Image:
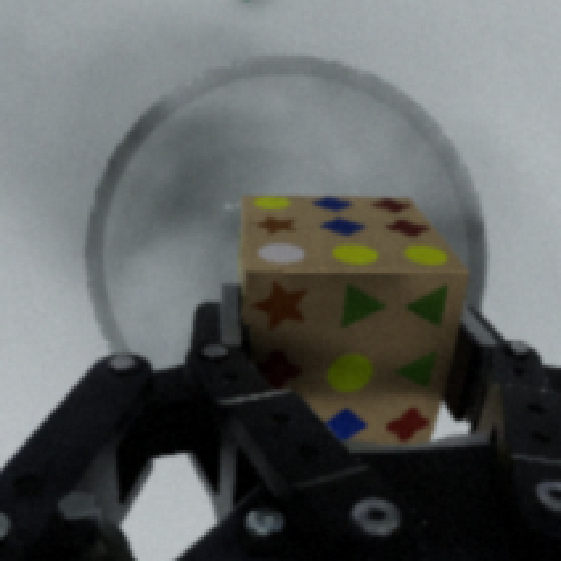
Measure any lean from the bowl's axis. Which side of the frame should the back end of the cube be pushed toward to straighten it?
Right
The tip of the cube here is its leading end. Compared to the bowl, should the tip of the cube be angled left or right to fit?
Left.
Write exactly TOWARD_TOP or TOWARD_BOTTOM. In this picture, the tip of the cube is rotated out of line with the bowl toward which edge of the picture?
TOWARD_TOP
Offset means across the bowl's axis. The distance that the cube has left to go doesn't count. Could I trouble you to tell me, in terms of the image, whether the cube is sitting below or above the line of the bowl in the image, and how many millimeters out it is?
Below, 8.3 mm
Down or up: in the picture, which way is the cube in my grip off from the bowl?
down
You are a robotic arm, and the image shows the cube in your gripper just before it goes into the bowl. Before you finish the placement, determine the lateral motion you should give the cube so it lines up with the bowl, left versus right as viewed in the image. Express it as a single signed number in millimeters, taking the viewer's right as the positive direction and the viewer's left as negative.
-3.2 mm
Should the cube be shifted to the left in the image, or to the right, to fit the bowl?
It should be shifted to the left.
